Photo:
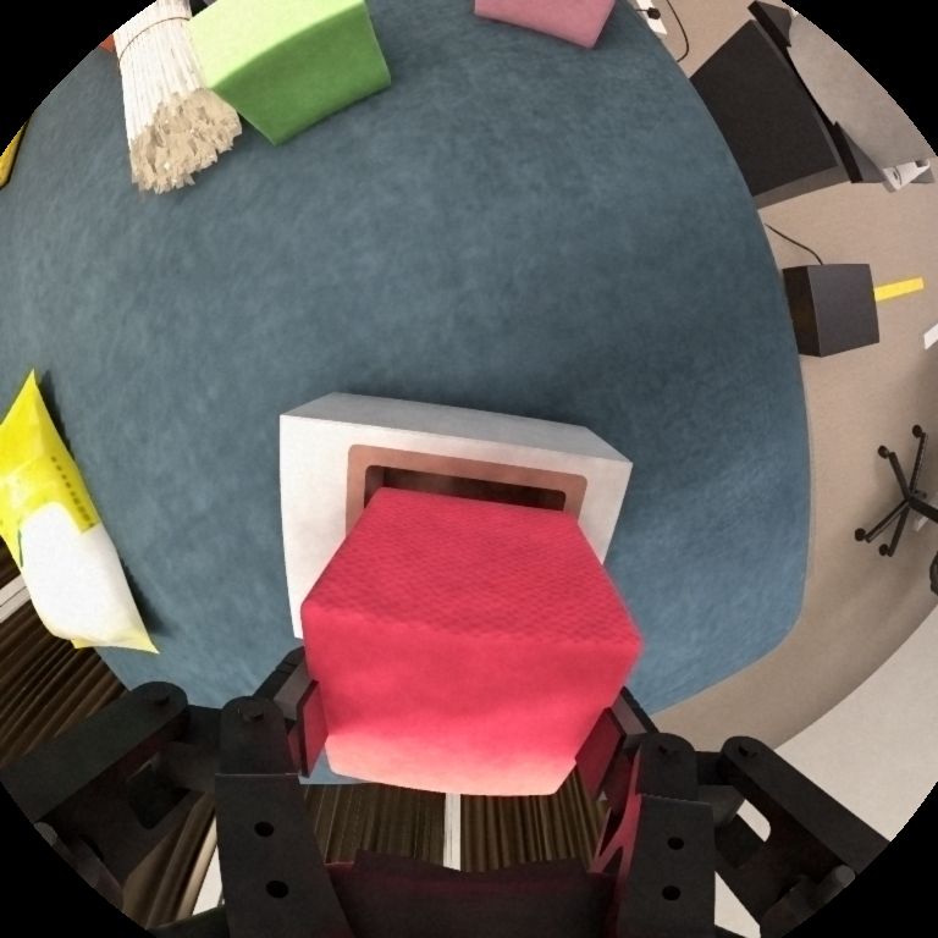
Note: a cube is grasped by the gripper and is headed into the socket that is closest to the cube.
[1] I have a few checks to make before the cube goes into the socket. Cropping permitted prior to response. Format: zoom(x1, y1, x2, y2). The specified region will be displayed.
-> zoom(230, 320, 750, 840)
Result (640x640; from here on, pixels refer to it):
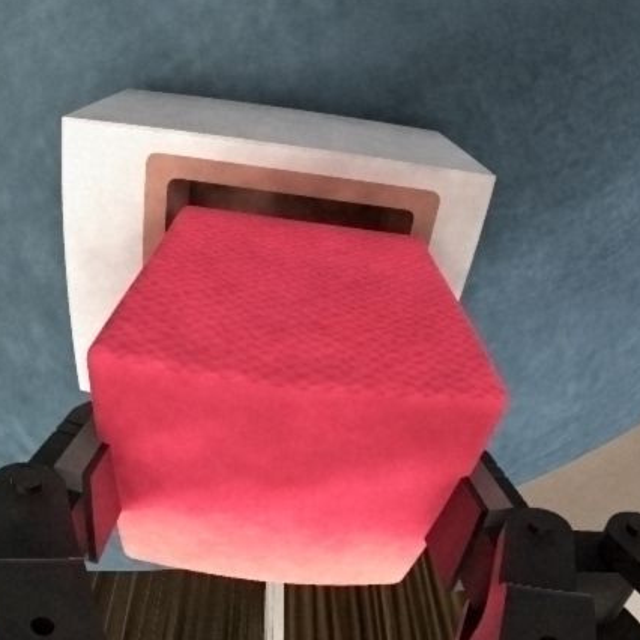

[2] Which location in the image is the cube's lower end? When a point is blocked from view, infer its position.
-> (288, 322)

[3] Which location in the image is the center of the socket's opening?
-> (277, 303)

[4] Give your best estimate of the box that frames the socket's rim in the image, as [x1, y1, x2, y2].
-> [161, 176, 416, 396]

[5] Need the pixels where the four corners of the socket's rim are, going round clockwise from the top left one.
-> (166, 176), (416, 210), (364, 396), (161, 372)

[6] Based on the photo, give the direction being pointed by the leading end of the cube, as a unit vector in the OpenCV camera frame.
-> [0.01, -0.30, 0.95]

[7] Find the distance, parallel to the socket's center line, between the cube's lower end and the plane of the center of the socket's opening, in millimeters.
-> 1.7 mm

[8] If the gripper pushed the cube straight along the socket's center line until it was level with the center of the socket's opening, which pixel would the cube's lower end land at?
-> (288, 319)

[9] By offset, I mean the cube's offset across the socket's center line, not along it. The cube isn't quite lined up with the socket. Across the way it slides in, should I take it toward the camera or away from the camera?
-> toward

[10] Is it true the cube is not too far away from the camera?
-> No

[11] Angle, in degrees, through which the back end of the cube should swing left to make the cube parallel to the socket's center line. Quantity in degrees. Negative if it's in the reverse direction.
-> -1

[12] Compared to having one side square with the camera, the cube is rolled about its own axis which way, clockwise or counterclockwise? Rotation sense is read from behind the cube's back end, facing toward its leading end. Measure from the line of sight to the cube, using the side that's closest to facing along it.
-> Clockwise
